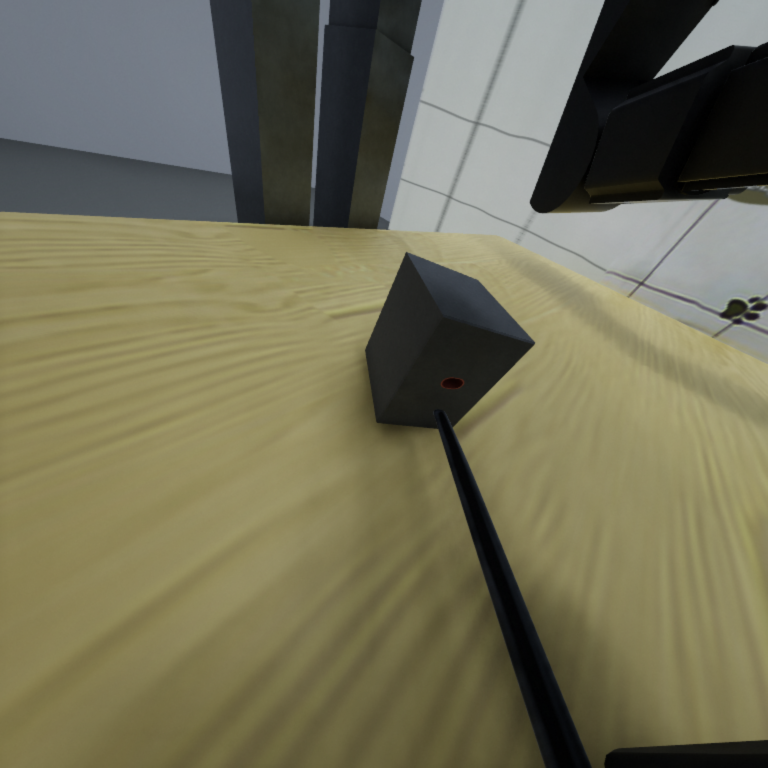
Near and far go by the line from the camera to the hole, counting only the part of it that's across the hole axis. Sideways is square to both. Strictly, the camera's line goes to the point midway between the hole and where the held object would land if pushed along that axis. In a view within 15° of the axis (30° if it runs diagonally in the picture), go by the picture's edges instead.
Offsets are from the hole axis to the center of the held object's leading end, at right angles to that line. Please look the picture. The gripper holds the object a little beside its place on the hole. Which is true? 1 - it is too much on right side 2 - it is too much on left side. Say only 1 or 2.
2
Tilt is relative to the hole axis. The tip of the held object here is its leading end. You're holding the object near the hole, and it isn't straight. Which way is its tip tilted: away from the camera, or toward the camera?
away
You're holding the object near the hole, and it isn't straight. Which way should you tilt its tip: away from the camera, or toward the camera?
toward
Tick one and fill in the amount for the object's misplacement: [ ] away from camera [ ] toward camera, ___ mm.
Away from camera, 3 mm
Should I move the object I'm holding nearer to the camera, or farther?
I should move it nearer.
